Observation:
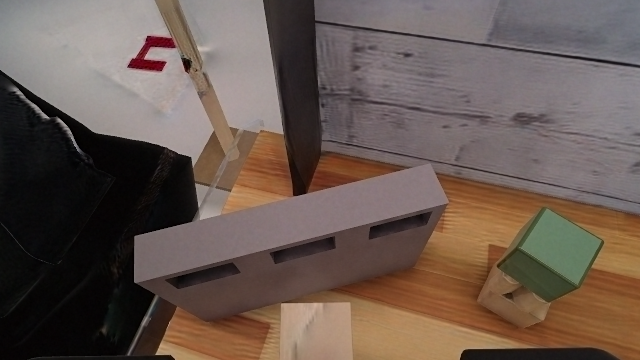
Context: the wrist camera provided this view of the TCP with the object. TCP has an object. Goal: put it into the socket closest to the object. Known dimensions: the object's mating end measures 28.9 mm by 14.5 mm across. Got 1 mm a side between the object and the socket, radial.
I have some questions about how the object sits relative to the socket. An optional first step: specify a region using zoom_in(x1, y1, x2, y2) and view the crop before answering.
zoom_in(210, 140, 430, 360)
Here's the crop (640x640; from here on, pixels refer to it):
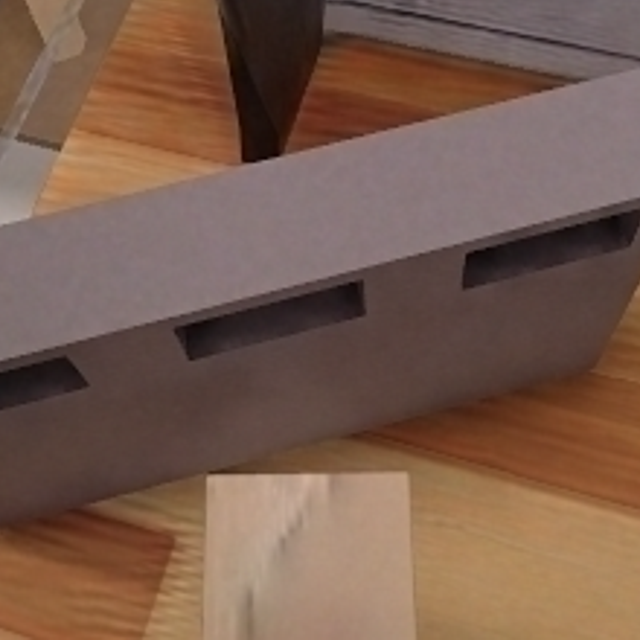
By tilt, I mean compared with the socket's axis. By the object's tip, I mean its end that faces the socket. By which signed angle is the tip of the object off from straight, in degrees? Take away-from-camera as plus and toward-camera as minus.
-4.3°
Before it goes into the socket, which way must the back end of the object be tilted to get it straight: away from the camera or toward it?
The back end must be tilted 4.3° toward the camera.
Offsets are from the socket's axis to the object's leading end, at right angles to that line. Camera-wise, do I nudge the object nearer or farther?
farther
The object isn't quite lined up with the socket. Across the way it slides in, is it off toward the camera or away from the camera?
toward
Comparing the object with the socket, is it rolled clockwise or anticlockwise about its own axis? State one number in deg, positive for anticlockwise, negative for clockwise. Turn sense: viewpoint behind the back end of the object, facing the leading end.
-2.2
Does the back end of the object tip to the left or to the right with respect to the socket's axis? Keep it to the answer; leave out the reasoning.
Left
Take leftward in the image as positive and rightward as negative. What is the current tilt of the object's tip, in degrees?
-13.3°
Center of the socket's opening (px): x=273, y=321
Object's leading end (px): x=308, y=479
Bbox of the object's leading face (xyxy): [205, 470, 409, 487]
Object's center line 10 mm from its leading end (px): x=309, y=552
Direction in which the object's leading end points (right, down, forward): [-0.01, -0.89, 0.45]
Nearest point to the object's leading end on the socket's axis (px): x=312, y=484
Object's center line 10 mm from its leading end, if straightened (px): x=325, y=549
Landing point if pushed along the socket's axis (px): x=269, y=313
